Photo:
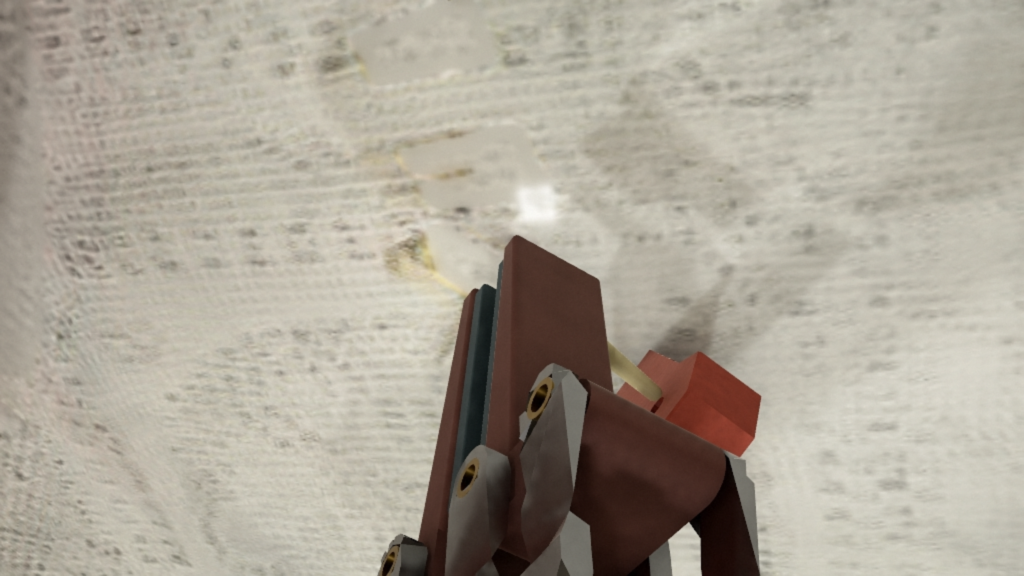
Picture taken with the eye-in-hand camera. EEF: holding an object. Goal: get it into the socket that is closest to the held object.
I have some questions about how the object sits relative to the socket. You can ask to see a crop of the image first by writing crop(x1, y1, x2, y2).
crop(580, 330, 680, 430)
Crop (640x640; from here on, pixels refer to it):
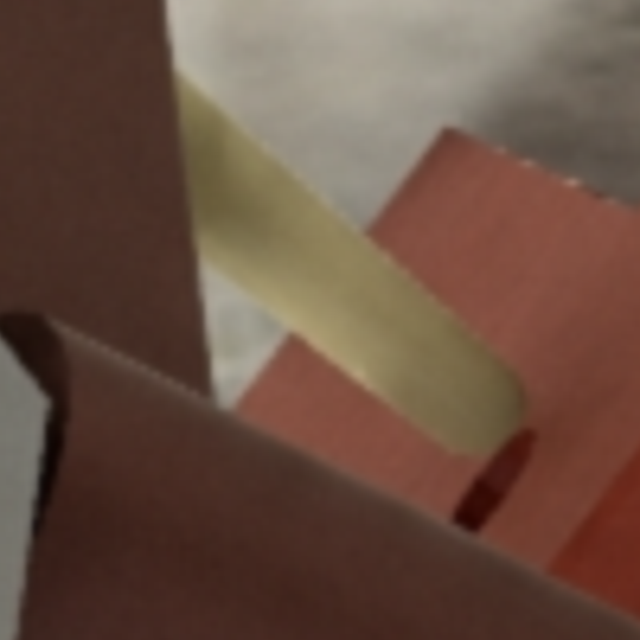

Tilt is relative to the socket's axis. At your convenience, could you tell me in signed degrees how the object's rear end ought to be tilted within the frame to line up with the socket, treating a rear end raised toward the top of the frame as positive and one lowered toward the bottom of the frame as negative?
-3°

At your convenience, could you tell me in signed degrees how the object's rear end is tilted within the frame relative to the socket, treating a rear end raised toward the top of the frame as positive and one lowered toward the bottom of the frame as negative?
+3°

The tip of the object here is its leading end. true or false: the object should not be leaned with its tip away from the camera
true

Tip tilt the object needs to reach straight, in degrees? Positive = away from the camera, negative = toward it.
-6°

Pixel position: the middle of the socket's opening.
[487, 491]

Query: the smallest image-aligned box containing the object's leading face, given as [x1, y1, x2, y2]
[467, 386, 539, 470]

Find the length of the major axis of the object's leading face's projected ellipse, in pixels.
105 px

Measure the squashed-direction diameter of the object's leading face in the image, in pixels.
34 px

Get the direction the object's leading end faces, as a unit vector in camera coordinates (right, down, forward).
[0.76, 0.63, 0.13]

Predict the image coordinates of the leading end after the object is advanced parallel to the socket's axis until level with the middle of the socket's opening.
[523, 442]

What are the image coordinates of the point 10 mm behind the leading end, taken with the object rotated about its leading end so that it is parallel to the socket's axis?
[260, 250]
